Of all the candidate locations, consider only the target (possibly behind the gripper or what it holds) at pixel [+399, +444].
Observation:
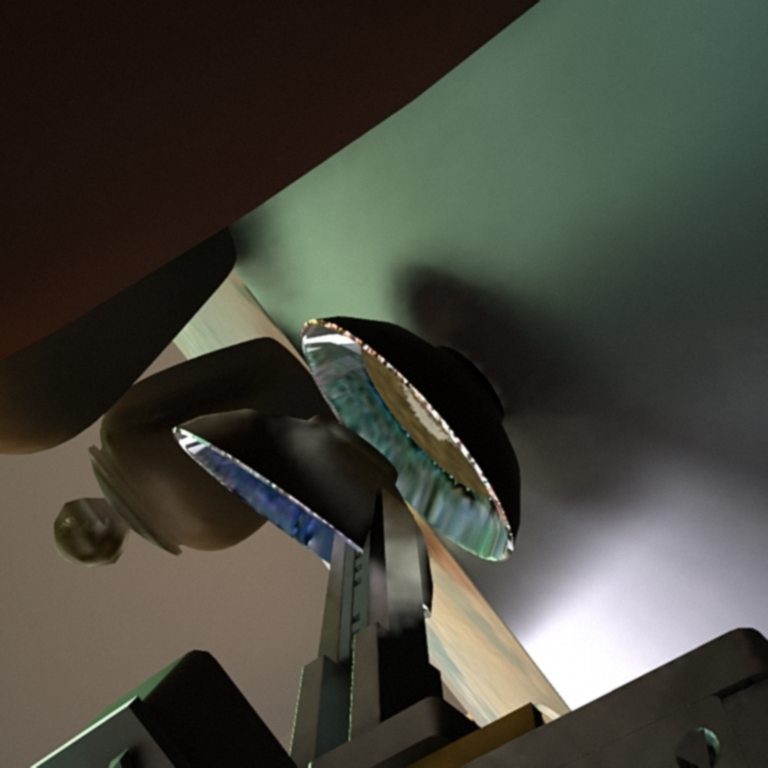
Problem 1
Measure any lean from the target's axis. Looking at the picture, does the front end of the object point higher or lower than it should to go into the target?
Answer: higher
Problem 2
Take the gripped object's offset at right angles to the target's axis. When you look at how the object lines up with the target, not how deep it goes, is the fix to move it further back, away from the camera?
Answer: No
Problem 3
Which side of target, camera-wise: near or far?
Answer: Far.
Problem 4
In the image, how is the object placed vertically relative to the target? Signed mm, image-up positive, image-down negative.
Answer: +7.4 mm
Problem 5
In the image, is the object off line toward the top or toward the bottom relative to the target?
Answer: Toward the top
